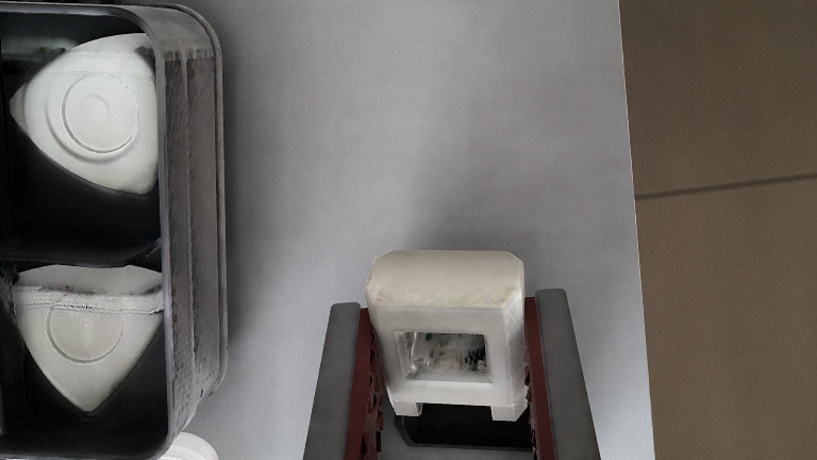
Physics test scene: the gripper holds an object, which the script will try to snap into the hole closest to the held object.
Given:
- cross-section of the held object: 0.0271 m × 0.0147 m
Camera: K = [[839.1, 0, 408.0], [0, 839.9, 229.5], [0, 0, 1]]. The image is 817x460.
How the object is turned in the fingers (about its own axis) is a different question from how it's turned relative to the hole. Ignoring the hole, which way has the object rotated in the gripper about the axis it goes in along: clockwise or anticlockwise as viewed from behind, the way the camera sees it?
clockwise

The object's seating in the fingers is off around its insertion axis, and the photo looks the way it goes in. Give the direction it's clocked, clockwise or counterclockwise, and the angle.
clockwise, 7°

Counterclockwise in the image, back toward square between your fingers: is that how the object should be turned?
Yes

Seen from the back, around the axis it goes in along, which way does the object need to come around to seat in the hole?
Counterclockwise

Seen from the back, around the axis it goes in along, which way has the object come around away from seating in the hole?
Clockwise

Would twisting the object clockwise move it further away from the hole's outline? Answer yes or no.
Yes

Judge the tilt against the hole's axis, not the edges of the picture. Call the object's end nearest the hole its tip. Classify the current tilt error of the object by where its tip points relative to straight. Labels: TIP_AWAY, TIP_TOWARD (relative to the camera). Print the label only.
TIP_TOWARD

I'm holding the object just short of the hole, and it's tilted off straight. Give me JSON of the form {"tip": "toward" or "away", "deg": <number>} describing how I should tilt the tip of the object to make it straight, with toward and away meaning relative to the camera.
{"tip": "away", "deg": 2}

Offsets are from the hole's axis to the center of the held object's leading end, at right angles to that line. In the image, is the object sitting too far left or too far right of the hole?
Left

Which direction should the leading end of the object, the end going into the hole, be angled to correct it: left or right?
left

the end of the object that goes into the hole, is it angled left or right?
right

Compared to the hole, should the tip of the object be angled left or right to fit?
Left.
